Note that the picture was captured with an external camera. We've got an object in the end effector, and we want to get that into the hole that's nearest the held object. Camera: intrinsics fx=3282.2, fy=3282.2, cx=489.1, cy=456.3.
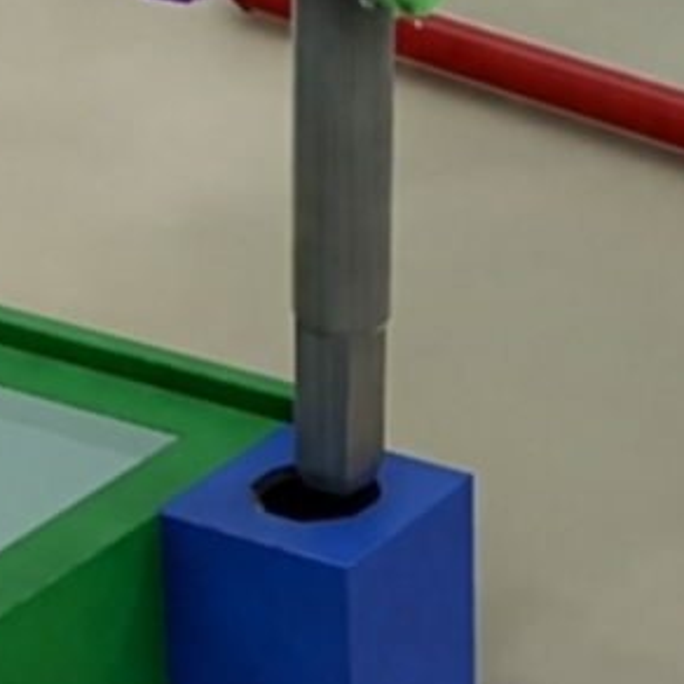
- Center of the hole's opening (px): (315, 491)
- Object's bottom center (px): (338, 484)
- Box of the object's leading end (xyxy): [298, 468, 379, 500]
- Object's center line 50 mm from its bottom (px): (342, 81)
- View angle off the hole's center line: 63°
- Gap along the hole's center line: 0.0015 m
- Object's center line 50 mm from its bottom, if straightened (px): (328, 90)
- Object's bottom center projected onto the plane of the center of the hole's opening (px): (339, 495)
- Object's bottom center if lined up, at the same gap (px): (314, 479)
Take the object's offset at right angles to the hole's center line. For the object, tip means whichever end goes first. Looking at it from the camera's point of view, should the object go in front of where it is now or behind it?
behind
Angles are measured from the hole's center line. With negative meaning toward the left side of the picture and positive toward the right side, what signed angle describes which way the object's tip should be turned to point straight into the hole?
+2°
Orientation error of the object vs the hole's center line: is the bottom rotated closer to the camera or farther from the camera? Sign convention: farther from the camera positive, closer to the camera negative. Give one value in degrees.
-4
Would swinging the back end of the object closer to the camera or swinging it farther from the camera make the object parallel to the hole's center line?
Closer
